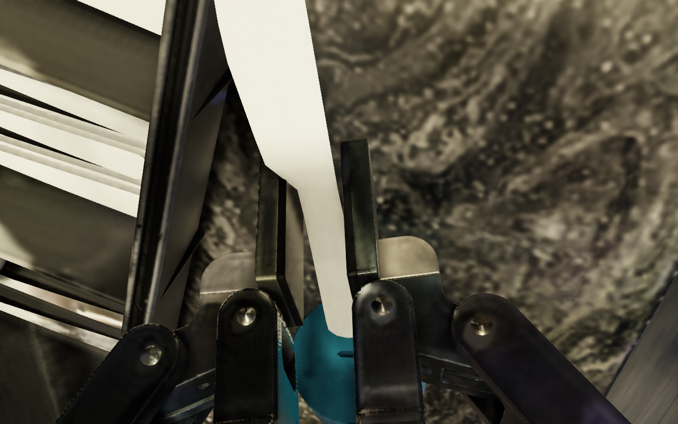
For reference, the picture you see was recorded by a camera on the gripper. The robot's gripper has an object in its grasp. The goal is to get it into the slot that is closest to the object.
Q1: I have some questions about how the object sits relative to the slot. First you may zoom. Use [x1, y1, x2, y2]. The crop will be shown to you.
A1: [280, 270, 400, 390]
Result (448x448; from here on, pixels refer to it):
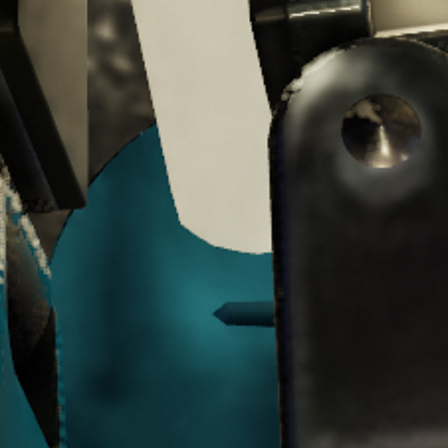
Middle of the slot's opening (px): [284, 313]
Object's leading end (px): [260, 245]
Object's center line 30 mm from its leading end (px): [215, 81]
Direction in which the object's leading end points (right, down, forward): [0.13, 0.58, 0.81]
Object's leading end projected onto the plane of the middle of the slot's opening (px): [284, 310]

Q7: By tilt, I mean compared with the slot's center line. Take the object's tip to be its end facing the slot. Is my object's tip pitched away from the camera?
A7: No.

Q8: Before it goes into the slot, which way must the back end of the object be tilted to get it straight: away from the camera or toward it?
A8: The back end must be tilted 5.4° toward the camera.

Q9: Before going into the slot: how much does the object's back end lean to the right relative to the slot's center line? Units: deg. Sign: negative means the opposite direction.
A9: 2.3
